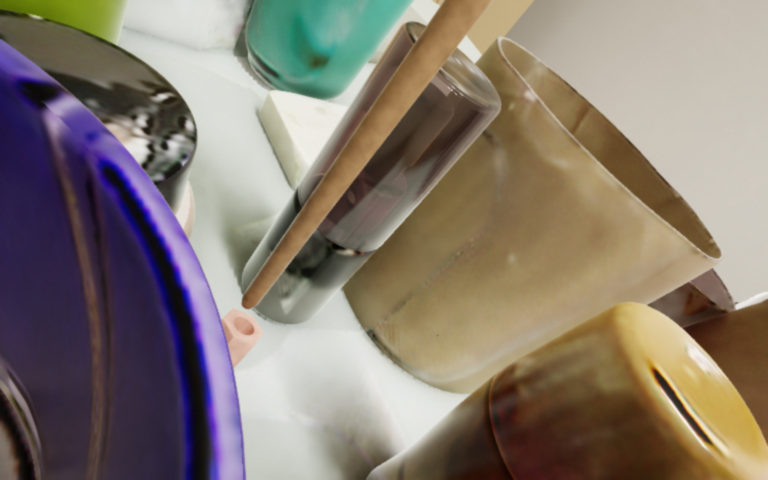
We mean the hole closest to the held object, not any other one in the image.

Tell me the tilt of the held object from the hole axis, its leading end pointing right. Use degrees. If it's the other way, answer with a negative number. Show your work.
Leading end at [246, 305]
50 mm back along its center line: [373, 130]
If it were straight, that would be at [390, 139]
The difference has a component of 17.1 px left
At about 5.25 px/mm, that's 17.1 / 5.25 = 3.3 mm
Its back end leans asin(3.3 / 50) = 4° that way, so its leading end points right
Answer: 4

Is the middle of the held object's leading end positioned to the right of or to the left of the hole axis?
left

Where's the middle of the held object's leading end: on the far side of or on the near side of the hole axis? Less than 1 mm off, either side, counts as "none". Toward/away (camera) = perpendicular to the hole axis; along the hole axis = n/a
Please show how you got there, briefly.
Leading end at [246, 305], hole at [244, 325]
Gap along the axis ≈ 1.6 mm
Pushed straight in, it lands at [242, 309]
Its miss has a component of 11.8 px to the far side
Scale that way ≈ 2.66 px/mm
Offset = 11.8 / 2.66 = 4.4 mm
Answer: far side

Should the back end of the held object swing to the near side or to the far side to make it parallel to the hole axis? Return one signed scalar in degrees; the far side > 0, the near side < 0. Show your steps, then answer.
If it were straight, the held object would be seen about 57° from end-on
It's seen about 49° from end-on
Its back end leans 57 - 49 = 8° to the near side, so its leading end points to the far side
Answer: 8

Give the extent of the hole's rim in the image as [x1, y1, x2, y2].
[233, 316, 254, 335]

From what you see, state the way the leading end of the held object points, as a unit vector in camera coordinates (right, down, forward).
[-0.60, 0.70, 0.38]

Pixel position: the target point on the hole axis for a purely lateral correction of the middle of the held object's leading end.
[248, 321]
